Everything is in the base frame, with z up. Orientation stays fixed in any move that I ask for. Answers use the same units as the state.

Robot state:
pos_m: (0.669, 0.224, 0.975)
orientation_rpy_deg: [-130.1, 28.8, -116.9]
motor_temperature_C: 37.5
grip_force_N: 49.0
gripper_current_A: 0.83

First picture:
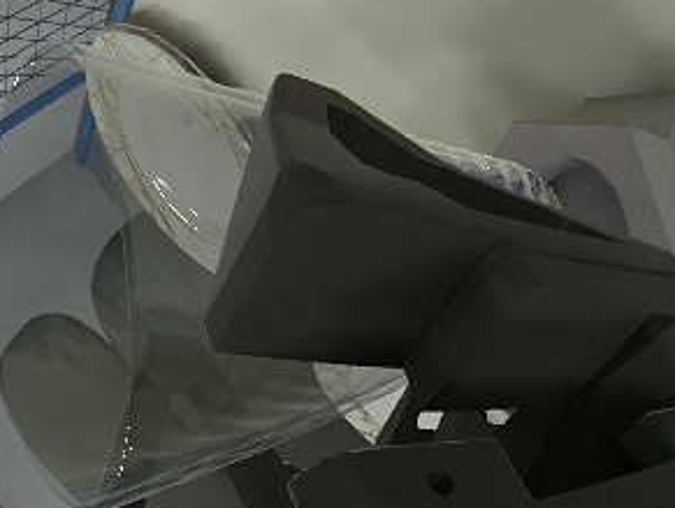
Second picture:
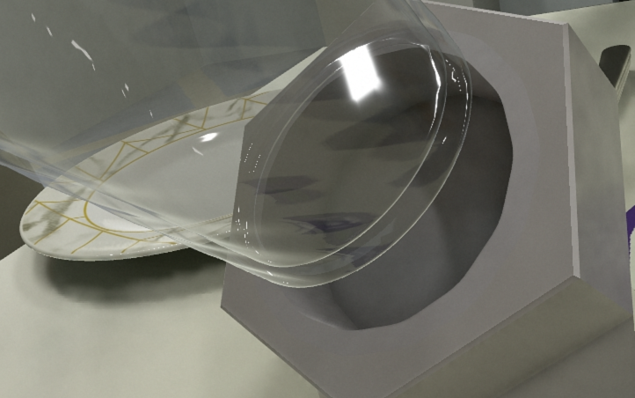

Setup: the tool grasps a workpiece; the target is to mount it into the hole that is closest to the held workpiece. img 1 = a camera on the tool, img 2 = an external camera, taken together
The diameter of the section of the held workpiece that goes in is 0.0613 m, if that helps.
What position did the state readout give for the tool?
(0.669, 0.224, 0.975)
